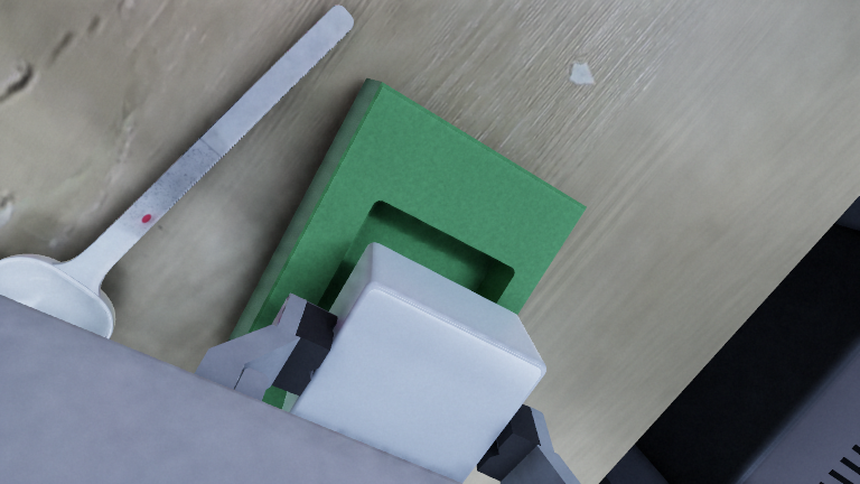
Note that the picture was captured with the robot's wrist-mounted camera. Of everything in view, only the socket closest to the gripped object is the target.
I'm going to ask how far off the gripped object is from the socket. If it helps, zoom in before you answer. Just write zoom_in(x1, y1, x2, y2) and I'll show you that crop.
zoom_in(210, 104, 590, 484)
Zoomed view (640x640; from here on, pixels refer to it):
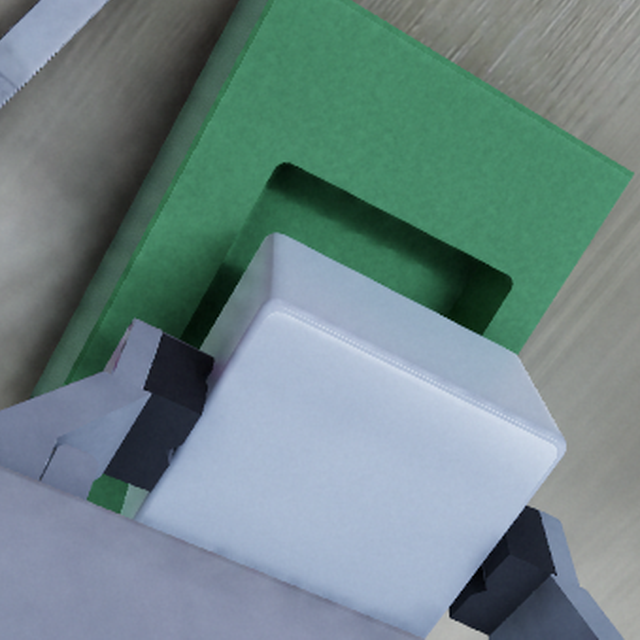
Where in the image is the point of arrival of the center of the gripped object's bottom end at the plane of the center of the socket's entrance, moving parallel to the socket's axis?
[317, 379]
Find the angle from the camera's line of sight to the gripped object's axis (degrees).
32 degrees
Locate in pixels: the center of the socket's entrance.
[335, 340]
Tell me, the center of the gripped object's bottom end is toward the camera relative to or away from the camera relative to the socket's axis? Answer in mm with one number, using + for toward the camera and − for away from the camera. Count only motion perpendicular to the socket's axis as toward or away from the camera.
-6.7
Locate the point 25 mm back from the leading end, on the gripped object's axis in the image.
[336, 492]
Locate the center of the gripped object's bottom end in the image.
[328, 410]
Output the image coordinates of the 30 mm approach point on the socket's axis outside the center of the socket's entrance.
[368, 418]
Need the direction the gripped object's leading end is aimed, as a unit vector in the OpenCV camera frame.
[-0.10, -0.35, 0.93]
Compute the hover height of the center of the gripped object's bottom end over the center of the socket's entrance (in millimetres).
12.4 mm
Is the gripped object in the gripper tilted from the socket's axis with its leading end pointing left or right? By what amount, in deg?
right, 7 degrees
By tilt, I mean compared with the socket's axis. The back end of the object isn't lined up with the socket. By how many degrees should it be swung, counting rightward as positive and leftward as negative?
+7°
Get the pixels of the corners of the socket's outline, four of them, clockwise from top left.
[280, 157], [517, 279], [381, 494], [142, 406]
